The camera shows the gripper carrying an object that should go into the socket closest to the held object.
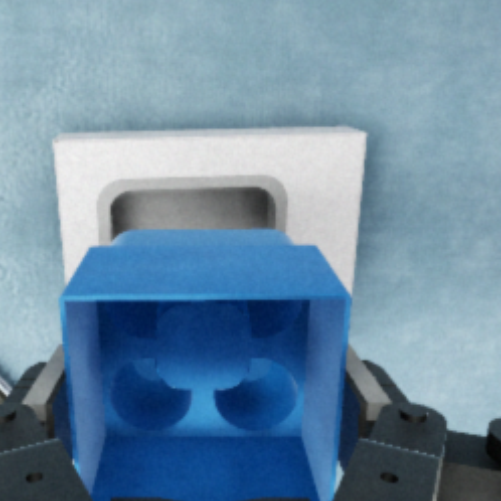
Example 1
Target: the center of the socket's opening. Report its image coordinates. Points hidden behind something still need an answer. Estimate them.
(193, 268)
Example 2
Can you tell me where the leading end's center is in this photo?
(202, 316)
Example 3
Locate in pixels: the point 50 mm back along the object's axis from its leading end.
(204, 402)
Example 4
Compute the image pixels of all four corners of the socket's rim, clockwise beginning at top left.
(107, 190), (277, 185), (270, 336), (116, 344)
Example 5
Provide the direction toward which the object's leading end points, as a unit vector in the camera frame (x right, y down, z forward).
[0.02, -0.32, 0.95]
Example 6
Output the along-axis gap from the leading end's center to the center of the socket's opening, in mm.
31 mm
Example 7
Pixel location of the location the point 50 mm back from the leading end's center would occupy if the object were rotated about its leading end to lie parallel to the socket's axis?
(225, 404)
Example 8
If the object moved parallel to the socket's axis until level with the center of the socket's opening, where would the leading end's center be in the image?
(193, 281)
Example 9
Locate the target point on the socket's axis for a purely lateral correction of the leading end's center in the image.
(203, 301)
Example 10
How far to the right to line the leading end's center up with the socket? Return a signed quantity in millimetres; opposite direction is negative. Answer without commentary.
2
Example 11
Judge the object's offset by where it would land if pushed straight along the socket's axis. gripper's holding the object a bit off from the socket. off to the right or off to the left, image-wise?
to the left
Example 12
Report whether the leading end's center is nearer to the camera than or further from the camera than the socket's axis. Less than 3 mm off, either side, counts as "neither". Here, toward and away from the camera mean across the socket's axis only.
Further
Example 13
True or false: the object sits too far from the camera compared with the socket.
True
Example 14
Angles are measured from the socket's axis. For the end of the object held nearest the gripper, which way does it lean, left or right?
left
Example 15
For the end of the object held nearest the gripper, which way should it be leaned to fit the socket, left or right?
right
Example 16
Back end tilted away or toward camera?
toward
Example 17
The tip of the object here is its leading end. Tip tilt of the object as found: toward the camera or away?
As found, the tip is tilted 2° away from the camera.
